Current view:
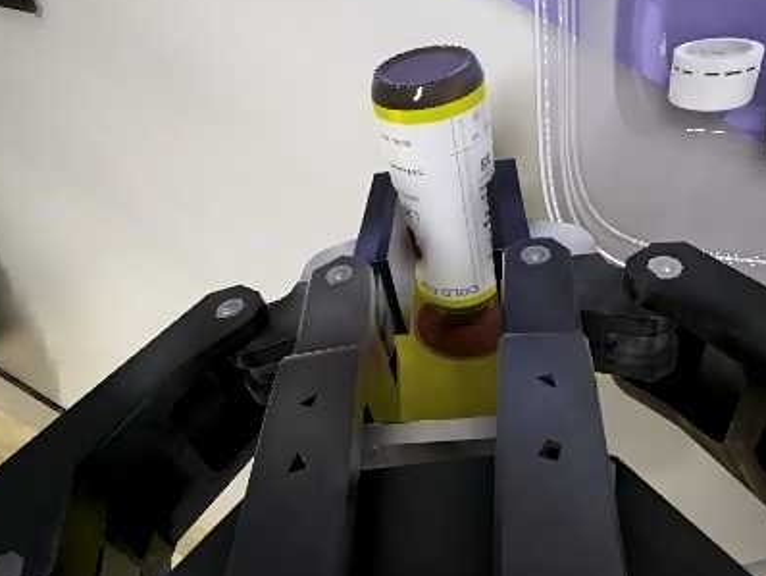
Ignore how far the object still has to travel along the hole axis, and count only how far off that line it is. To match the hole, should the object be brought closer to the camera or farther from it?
Closer
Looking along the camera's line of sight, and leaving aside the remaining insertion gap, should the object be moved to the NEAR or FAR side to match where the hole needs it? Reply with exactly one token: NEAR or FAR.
NEAR
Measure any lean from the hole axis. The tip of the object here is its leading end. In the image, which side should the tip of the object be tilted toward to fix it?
Left
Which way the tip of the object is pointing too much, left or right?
It points too much to the right.
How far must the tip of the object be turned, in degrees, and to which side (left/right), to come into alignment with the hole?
2 degrees, left
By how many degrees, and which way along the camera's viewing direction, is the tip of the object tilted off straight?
6° away from the camera
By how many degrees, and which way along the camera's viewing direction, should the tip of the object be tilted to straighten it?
6° toward the camera
